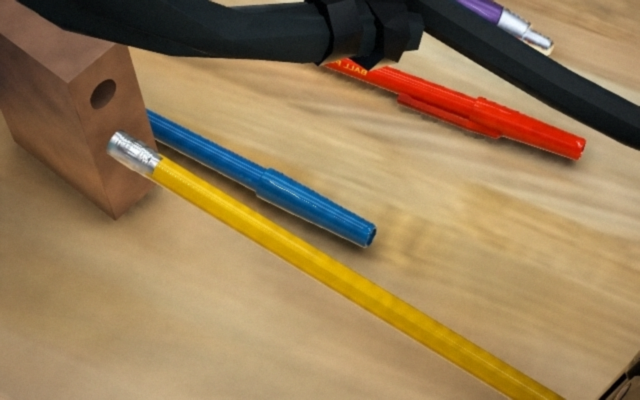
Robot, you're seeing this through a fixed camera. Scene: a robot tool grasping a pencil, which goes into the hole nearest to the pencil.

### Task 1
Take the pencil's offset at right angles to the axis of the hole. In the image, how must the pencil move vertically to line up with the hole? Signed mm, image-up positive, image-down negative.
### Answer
+8 mm
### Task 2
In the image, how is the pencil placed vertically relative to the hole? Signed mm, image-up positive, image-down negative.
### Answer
-8 mm
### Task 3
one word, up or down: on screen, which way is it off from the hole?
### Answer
down
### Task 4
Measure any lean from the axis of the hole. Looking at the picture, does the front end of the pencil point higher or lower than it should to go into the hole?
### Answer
lower
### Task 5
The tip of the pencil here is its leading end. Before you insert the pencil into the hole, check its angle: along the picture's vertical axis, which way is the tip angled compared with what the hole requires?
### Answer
Down
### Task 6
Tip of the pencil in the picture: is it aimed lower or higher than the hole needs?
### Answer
lower
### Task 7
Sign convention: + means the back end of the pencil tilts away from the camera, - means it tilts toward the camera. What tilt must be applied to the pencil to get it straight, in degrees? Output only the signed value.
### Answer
-11
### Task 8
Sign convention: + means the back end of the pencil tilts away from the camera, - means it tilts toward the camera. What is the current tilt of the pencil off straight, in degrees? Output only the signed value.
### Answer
+11
